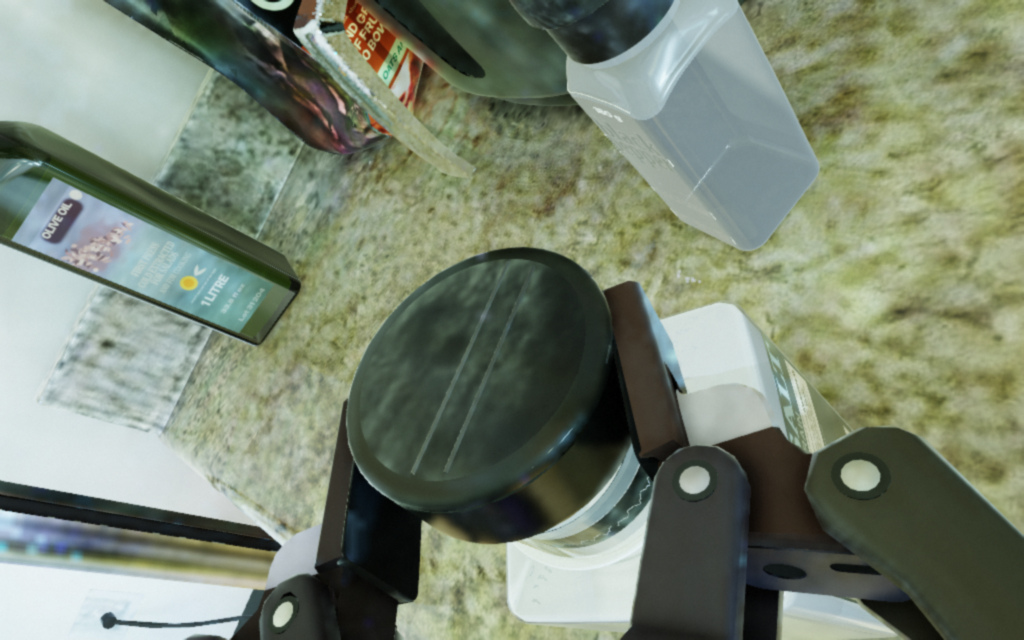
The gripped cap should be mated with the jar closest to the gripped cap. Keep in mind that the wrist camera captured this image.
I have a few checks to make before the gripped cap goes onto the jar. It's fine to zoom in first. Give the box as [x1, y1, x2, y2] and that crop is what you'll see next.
[260, 200, 670, 610]
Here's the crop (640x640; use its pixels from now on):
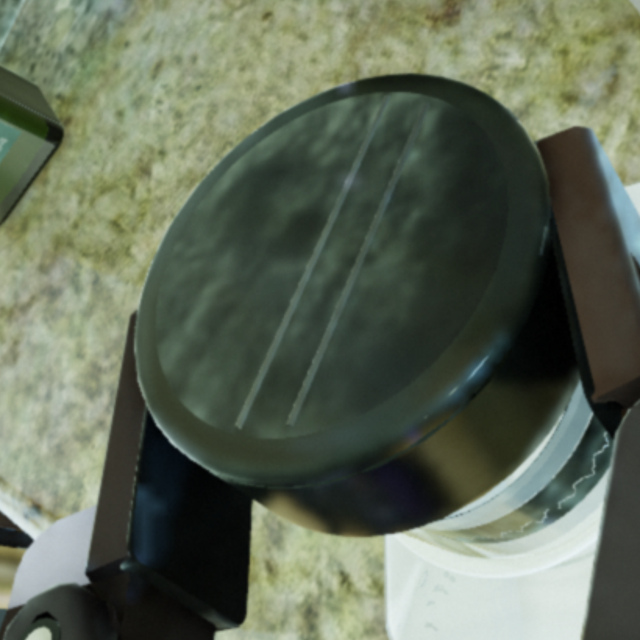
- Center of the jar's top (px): (432,345)
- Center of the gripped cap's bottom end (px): (395,327)
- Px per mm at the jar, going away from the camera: 5.7
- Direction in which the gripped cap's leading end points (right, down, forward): [0.45, 0.57, 0.69]
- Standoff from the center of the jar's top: 8.5 mm
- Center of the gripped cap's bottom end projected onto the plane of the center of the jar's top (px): (433,345)
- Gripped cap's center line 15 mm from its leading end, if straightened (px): (319,291)
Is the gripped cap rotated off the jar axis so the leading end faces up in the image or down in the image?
Down
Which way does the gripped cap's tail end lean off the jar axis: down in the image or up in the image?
Up
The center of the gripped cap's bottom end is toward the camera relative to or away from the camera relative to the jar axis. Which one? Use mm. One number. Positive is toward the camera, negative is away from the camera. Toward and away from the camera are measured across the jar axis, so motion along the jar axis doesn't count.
0.2
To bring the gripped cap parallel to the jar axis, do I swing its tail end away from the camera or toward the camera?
Away
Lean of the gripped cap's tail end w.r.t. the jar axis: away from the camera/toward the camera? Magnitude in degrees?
Toward, 4 degrees
